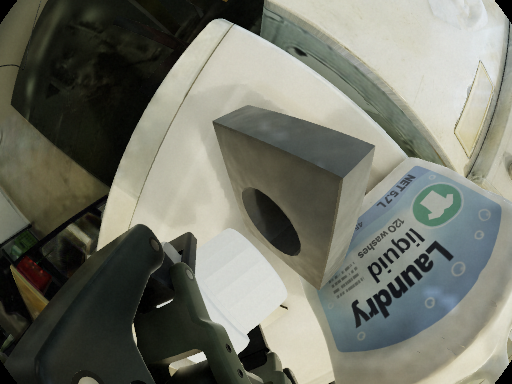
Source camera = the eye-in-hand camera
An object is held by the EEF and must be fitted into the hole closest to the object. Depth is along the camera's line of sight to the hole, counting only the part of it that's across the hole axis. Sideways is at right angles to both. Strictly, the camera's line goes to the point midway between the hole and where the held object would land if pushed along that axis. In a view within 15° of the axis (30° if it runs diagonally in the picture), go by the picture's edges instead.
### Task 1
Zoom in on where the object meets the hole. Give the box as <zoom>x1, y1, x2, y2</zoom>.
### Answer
<zoom>160, 120, 360, 320</zoom>
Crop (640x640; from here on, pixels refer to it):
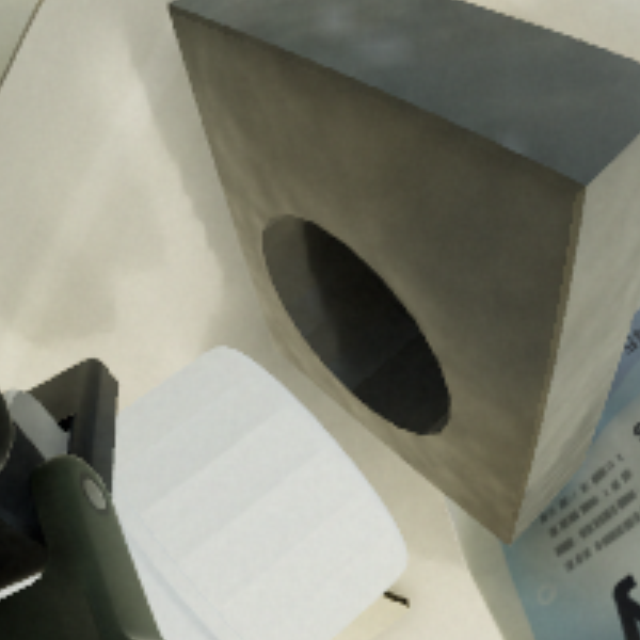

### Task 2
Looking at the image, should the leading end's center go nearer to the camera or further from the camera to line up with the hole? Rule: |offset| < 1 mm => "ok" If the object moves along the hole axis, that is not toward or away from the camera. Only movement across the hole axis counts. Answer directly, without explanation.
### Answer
Further

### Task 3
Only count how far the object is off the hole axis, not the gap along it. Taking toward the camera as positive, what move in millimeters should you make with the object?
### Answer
-7.0 mm

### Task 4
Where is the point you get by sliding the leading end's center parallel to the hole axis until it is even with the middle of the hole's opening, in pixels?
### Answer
[404, 378]

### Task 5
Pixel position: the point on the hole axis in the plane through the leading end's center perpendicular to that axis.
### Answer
[256, 404]

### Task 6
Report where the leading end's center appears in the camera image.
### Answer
[309, 458]

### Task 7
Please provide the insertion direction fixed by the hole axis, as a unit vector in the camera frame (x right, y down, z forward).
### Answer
[0.75, -0.53, 0.39]

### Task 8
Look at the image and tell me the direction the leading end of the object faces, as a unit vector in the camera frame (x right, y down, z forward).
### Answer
[0.75, -0.53, 0.38]

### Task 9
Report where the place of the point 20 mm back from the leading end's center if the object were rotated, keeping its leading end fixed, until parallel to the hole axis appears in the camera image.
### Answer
[230, 522]

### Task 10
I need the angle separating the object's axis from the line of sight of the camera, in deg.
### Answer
79

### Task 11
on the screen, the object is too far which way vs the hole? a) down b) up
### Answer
a

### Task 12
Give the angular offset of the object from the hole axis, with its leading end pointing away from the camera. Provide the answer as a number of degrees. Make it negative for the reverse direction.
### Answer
-1

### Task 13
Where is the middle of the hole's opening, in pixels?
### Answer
[348, 330]
